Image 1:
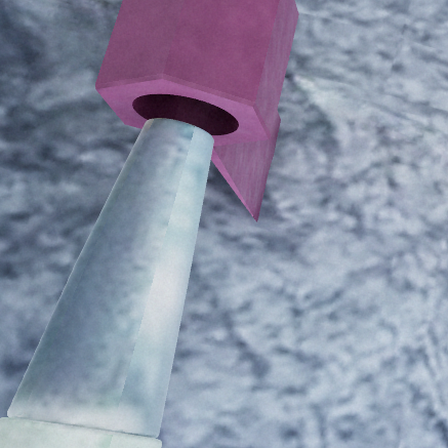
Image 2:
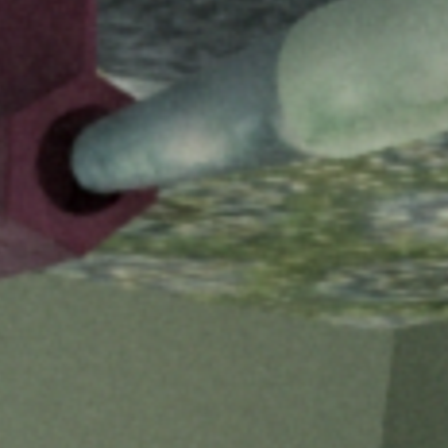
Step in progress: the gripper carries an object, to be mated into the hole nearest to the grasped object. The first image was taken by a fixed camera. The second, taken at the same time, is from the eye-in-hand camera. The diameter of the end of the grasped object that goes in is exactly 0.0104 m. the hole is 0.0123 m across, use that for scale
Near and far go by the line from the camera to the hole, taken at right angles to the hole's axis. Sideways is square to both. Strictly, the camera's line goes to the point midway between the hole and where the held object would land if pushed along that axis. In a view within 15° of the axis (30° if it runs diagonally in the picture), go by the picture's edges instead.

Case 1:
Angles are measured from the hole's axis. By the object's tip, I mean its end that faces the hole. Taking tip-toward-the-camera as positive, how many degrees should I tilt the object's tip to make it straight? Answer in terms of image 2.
-4 degrees
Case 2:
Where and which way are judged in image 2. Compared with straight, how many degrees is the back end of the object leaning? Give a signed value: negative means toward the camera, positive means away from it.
+4°
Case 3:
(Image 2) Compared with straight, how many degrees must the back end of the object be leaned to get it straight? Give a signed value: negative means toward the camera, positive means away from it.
-4°
